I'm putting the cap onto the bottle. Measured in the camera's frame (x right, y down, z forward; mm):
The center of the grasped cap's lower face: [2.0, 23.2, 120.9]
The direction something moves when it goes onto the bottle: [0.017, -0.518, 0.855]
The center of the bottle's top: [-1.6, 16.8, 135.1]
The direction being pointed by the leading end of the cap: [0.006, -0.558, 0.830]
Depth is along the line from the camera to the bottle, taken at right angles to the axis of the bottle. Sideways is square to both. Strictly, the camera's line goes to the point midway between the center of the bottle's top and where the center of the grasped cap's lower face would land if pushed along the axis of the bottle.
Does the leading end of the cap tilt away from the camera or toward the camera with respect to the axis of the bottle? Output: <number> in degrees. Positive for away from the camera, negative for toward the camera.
-3
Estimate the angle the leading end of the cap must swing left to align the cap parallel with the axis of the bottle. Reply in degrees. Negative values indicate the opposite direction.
-1
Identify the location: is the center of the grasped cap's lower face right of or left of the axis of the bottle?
right
